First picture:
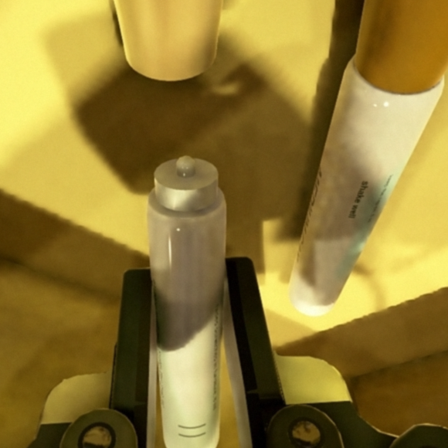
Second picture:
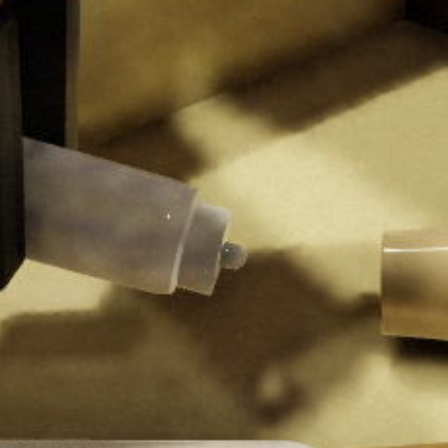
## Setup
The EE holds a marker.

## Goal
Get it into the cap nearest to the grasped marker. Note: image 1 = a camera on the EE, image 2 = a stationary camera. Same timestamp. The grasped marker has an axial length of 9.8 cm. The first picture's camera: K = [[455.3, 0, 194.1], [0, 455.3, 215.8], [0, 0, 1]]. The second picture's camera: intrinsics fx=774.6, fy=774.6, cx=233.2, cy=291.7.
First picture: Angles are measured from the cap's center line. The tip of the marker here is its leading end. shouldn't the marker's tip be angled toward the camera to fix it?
yes

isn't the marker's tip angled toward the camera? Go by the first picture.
no

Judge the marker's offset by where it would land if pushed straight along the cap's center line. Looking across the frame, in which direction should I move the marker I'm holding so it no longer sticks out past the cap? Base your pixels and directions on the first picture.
To the left.

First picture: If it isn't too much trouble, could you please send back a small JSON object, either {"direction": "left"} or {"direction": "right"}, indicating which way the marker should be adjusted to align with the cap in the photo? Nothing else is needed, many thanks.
{"direction": "left"}

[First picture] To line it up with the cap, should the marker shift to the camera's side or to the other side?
the other side
